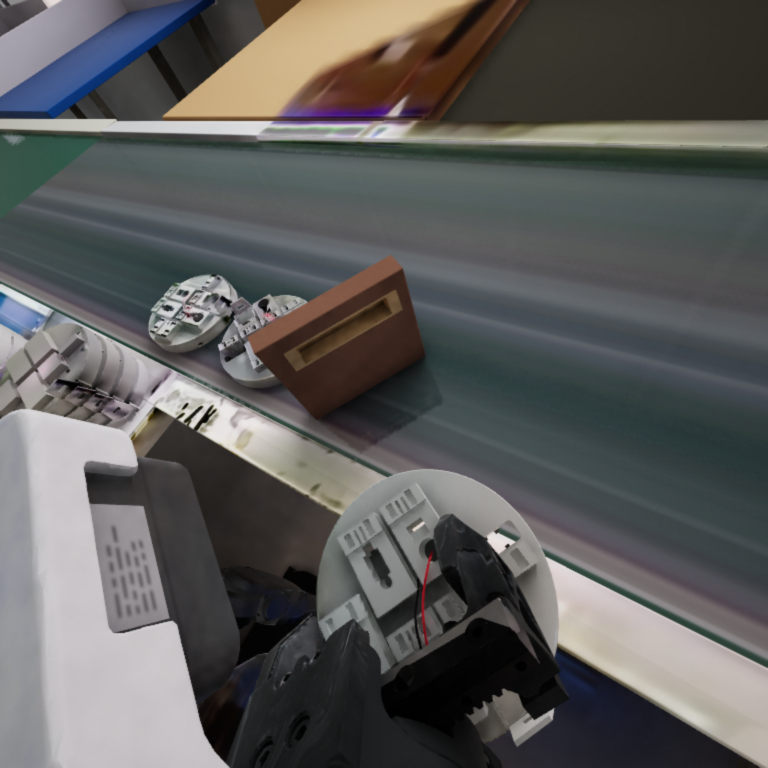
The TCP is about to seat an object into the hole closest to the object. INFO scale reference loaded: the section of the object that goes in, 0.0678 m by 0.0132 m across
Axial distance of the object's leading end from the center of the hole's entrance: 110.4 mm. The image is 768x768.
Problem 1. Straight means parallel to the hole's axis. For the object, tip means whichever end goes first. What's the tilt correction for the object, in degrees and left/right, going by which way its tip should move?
3° right
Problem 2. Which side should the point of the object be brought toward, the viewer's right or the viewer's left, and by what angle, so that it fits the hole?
The viewer's right, 3°
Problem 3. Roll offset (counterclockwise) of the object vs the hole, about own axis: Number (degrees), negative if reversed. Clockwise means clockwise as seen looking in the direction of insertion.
6
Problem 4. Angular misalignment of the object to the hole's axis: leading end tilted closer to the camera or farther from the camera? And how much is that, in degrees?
closer, 4°
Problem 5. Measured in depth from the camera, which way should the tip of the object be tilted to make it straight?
Away from the camera
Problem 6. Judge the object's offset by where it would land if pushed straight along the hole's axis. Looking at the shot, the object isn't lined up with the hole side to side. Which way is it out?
Left
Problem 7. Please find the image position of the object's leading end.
x=371, y=489
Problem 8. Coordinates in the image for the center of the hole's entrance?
x=345, y=331
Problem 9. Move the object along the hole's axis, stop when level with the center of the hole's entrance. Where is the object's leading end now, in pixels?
x=301, y=351
